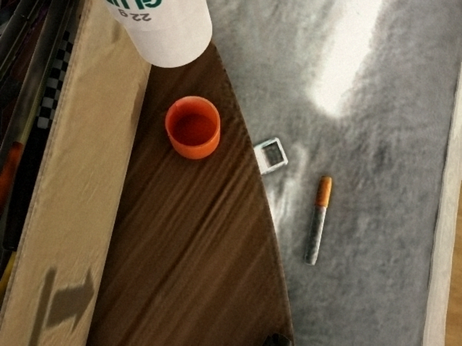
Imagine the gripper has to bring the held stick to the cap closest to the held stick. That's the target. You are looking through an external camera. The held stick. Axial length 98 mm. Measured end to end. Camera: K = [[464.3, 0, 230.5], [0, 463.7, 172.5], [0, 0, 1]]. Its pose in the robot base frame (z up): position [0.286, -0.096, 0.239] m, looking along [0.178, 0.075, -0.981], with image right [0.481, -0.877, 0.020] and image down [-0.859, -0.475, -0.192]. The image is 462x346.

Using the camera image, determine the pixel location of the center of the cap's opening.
(192, 121)

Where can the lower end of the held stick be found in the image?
(173, 33)

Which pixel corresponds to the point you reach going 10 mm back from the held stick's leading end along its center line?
(164, 11)

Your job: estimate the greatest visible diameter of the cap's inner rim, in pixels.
51 px

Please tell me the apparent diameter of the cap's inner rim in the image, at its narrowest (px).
47 px

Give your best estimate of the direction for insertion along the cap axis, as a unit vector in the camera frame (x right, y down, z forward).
[-0.02, 0.19, 0.98]

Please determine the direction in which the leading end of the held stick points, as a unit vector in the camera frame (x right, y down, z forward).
[0.12, 0.32, 0.94]

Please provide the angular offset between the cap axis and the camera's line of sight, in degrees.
18°

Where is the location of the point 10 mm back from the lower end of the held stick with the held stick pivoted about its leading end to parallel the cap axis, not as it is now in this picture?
(169, 15)

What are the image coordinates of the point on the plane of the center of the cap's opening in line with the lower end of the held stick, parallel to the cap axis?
(191, 121)

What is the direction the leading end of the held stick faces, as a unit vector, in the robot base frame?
[-0.05, -0.19, -0.98]

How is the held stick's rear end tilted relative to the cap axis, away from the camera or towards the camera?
Away

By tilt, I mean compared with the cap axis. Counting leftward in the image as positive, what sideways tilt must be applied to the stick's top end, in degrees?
-6°

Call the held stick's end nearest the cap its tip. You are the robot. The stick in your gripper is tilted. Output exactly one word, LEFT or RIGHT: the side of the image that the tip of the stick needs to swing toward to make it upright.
LEFT

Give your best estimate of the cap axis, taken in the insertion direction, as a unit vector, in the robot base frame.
[0.00, 0.00, -1.00]

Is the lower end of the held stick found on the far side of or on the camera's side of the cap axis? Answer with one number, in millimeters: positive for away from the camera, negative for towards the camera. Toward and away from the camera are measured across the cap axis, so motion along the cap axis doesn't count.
0.2

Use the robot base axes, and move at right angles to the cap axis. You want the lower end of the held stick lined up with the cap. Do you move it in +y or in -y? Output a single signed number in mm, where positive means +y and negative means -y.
-0.4
